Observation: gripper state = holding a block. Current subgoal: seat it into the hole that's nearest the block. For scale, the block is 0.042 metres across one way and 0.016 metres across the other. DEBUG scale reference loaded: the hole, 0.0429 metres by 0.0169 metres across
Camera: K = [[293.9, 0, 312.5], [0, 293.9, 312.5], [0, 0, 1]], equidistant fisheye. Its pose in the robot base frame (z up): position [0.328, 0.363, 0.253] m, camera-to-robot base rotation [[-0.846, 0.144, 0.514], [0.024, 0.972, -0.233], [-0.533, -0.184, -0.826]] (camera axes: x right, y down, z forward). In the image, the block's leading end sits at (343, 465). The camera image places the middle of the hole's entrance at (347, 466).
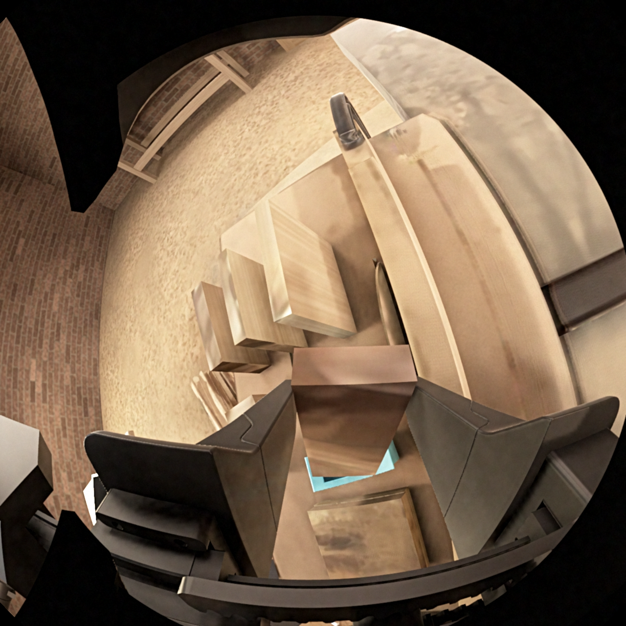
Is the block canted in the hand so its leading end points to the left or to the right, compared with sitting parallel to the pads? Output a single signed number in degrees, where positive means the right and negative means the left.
2
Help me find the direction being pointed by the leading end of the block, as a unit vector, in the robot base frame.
[0.41, 0.55, -0.73]
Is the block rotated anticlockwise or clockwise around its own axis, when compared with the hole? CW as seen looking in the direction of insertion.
Clockwise
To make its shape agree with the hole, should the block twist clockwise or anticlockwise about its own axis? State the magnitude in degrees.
15° anticlockwise
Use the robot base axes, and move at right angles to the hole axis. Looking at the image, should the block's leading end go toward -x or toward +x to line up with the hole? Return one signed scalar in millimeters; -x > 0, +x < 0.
3
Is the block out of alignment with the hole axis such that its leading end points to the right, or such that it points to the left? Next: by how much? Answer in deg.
1° left
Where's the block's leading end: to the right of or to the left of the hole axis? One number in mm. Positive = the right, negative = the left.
-3
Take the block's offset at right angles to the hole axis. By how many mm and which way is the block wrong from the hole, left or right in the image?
3 mm left
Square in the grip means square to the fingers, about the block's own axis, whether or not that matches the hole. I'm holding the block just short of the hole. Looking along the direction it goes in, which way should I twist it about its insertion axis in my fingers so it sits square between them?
Counterclockwise
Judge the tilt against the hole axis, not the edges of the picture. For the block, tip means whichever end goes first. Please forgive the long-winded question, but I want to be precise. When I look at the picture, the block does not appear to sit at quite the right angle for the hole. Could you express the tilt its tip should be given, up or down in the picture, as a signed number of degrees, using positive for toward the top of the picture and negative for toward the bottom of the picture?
+17°
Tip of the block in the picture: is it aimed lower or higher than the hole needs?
lower
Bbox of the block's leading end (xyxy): [312, 453, 375, 476]
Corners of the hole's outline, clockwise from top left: (318, 463), (370, 448), (376, 468), (323, 483)
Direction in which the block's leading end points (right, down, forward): [0.06, 0.72, 0.69]
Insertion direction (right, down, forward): [0.09, 0.49, 0.87]
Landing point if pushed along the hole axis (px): (343, 465)
